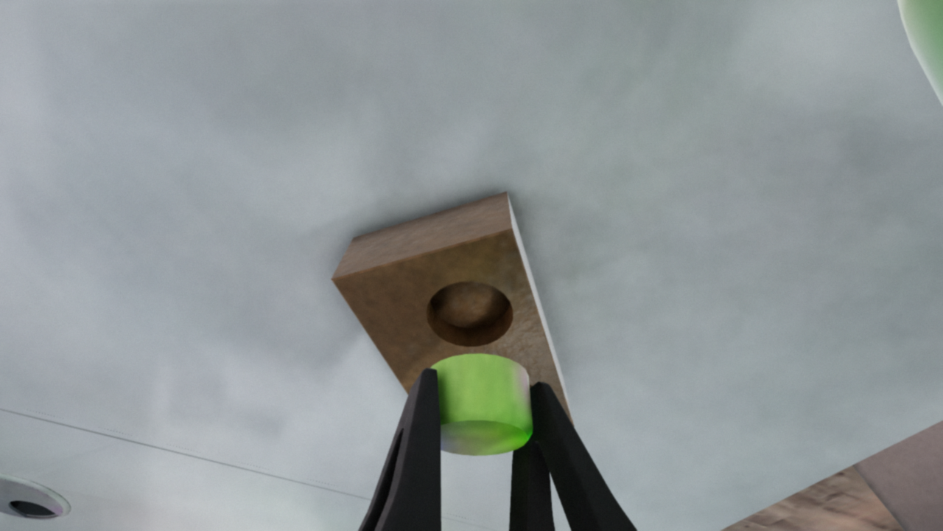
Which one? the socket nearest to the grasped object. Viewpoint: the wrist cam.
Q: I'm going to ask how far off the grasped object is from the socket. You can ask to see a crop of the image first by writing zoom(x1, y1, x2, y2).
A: zoom(340, 200, 600, 460)
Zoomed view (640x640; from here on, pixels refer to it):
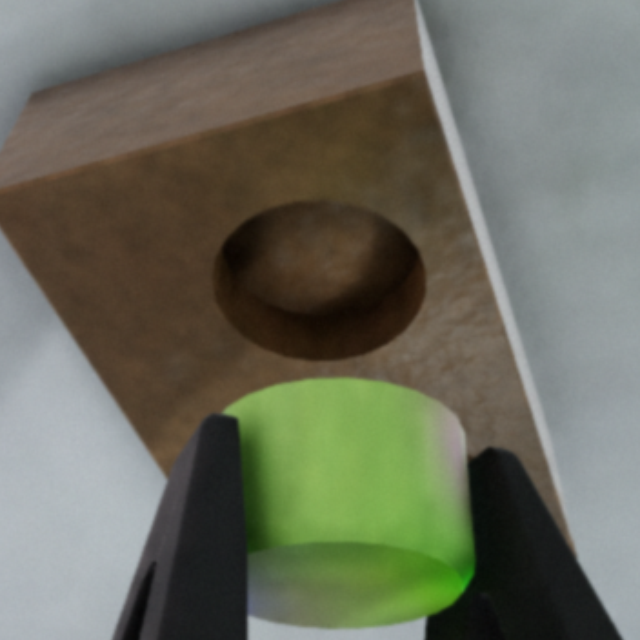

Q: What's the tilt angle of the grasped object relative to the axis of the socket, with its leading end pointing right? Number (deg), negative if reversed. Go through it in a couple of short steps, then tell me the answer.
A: Leading end at (337, 442)
10 mm back along its center line: (337, 525)
If it were straight, that would be at (336, 514)
The difference has a component of 1.1 px right
At about 8.93 px/mm, that's 1.1 / 8.93 = 0.1 mm
Its tail end leans asin(0.1 / 10) = 1° that way, so its leading end points left
=> -1

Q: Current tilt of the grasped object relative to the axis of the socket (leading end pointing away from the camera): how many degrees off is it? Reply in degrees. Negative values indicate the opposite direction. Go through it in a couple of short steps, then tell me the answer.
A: Leading end at (337, 442)
10 mm back along its center line: (337, 525)
If it were straight, that would be at (336, 514)
The difference has a component of 12.2 px away from the camera
At about 5.46 px/mm, that's 12.2 / 5.46 = 2.2 mm
Its tail end leans asin(2.2 / 10) = 13° that way, so its leading end points towards the camera
=> -13
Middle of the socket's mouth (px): (319, 285)
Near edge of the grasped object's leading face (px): (340, 377)
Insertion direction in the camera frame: [0.02, -0.56, 0.83]
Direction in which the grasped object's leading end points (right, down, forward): [0.01, -0.73, 0.68]
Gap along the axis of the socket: 28.1 mm
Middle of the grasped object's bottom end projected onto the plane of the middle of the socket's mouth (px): (338, 285)
